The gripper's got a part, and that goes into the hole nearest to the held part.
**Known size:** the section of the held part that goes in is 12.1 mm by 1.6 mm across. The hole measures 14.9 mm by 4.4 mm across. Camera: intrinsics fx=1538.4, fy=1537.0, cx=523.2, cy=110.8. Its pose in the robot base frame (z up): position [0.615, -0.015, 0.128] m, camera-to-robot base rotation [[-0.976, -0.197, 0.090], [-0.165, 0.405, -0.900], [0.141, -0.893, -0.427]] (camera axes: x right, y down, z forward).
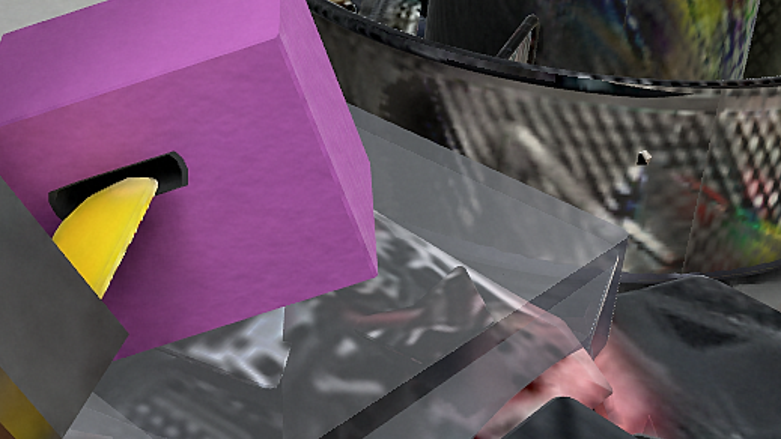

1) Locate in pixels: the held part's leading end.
(122, 183)

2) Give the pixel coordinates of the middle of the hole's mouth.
(119, 187)

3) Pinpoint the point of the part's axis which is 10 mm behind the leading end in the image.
(95, 232)

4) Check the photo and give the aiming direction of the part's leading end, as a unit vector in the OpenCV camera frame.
[0.07, -0.50, 0.86]

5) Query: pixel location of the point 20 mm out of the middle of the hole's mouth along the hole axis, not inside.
(98, 281)

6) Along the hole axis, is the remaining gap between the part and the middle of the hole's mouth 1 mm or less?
yes

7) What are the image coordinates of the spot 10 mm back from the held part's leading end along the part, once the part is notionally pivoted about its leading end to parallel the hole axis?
(113, 227)

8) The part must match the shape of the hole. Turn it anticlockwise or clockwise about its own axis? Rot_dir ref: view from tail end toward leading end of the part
clockwise

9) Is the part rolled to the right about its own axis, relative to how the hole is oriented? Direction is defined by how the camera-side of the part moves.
no

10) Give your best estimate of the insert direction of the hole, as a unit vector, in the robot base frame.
[0.29, -0.96, 0.00]

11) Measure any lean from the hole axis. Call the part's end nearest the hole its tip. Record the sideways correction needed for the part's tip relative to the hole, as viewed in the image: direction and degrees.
Left, 9.7°

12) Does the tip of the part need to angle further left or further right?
Further left

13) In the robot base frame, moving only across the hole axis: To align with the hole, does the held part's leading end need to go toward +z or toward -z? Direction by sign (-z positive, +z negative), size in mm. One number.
0.5

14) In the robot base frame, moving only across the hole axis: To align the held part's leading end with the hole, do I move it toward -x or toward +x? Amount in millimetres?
+x, 0.3 mm

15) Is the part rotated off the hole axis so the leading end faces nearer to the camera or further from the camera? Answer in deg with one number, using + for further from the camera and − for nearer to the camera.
-6.6

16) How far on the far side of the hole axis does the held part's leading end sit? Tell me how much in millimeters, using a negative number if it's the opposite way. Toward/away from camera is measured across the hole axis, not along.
-0.5

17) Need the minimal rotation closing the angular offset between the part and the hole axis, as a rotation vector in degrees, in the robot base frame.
[5, 1, 11]

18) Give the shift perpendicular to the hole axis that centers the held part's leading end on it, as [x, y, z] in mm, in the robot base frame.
[0.3, 0.1, -0.5]
